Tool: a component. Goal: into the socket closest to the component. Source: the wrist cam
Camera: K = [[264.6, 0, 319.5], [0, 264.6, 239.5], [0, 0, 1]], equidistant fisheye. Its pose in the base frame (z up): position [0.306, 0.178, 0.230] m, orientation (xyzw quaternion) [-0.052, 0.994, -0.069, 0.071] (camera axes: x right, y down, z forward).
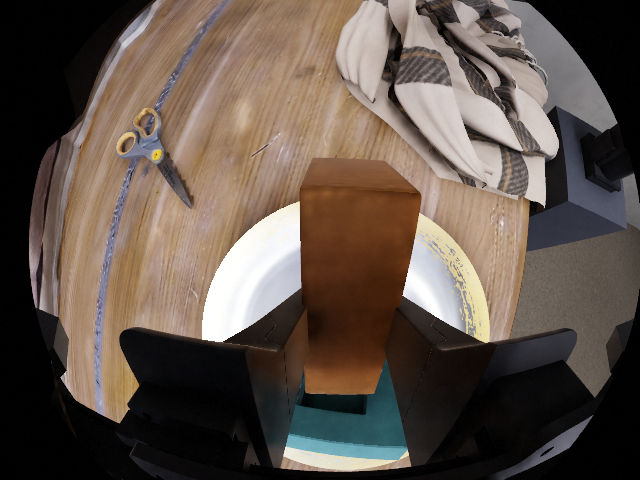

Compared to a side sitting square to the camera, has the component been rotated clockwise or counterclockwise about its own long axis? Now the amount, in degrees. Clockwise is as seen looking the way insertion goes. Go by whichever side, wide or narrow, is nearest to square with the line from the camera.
5.6° counterclockwise
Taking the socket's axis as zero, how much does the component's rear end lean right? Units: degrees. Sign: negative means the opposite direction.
-0.1
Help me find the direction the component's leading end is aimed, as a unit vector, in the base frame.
[0.00, 0.82, -0.57]
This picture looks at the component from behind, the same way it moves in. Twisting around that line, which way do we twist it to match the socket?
Clockwise.
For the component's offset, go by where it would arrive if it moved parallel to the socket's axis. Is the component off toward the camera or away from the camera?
toward the camera
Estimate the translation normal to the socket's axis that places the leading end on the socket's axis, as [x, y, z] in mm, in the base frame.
[-0.1, -1.0, -1.4]
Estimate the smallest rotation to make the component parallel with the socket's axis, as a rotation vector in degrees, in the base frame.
[0, 0, 0]
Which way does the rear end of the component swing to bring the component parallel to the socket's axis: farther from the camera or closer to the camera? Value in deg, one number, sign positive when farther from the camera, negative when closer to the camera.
-0.2
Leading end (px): [339, 354]
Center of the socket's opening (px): [337, 369]
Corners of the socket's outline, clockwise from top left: [316, 332], [371, 338], [365, 415], [295, 404]
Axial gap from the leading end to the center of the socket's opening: 17.3 mm
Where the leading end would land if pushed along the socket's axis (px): [337, 371]
